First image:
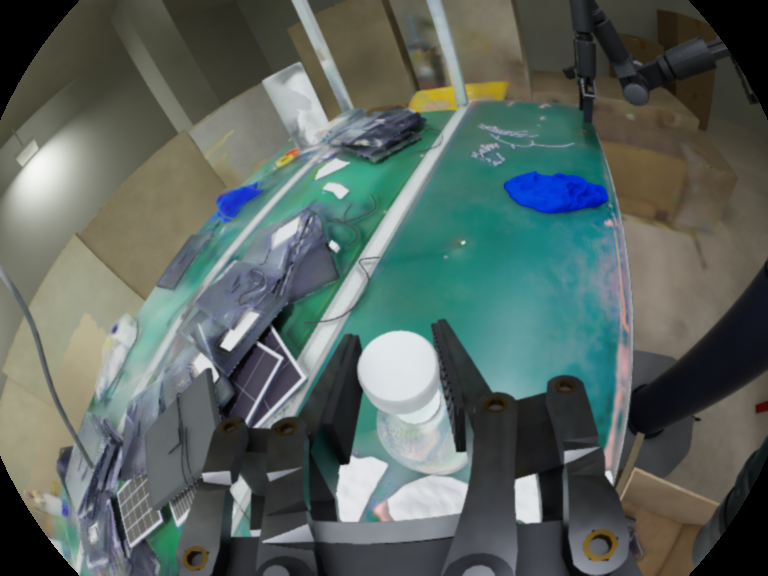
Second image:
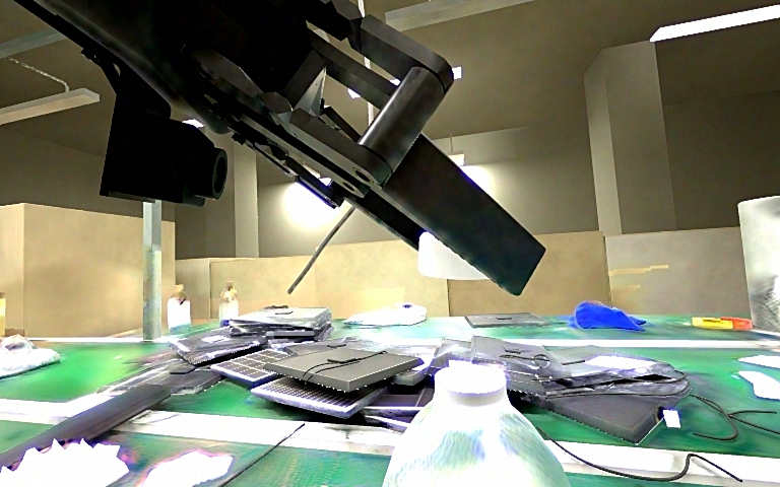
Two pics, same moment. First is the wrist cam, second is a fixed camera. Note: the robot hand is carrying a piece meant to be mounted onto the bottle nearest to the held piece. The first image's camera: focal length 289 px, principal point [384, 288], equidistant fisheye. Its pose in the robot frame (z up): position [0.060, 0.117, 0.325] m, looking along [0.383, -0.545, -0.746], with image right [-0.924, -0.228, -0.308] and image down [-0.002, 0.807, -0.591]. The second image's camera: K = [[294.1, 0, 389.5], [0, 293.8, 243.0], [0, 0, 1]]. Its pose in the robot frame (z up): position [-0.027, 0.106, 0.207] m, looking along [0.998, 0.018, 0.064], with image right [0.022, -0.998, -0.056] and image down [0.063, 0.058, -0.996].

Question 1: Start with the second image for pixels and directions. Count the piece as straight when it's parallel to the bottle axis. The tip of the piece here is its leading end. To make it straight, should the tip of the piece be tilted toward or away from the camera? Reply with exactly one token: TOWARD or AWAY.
TOWARD
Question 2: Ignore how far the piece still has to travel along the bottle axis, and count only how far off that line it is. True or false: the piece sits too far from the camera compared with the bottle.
False
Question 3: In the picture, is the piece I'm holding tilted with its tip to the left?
Yes
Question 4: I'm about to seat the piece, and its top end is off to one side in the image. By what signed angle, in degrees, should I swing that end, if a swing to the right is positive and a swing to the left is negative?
-4°
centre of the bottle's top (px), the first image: [415, 400]
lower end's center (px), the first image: [401, 378]
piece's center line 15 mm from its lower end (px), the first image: [397, 366]
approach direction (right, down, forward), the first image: [0.31, 0.59, 0.75]
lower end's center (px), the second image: [459, 272]
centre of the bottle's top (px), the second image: [469, 377]
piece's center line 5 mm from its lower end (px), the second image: [460, 260]
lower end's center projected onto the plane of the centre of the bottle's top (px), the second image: [467, 381]
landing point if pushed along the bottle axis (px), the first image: [421, 403]
